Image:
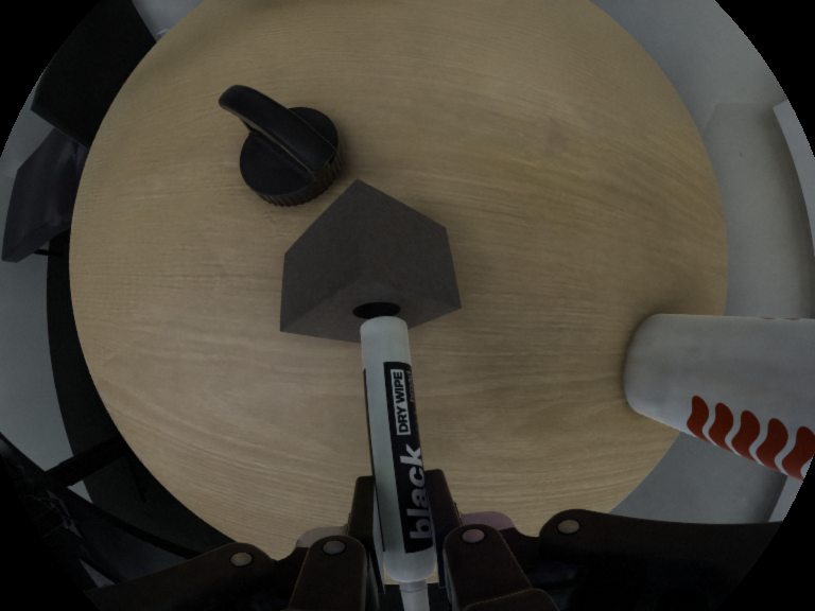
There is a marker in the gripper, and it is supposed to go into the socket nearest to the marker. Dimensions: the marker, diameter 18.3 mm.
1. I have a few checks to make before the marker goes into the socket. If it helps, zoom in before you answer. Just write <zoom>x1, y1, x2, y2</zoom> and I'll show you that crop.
<zoom>280, 280, 540, 540</zoom>
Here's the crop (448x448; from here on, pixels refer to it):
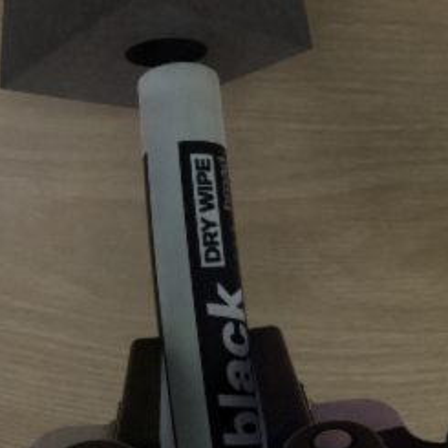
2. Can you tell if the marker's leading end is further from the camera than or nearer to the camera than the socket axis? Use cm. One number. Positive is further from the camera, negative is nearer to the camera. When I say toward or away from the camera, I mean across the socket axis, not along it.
-0.02
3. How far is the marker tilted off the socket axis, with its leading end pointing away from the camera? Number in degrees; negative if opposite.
+10
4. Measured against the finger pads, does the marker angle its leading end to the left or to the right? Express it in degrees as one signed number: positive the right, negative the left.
0
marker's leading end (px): [178, 81]
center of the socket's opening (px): [166, 54]
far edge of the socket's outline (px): [167, 67]
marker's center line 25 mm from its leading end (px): [187, 187]
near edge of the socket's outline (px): [164, 38]
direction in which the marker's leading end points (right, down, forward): [-0.11, -0.85, 0.52]
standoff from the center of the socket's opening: 0.69 cm
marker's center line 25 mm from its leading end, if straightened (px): [188, 191]
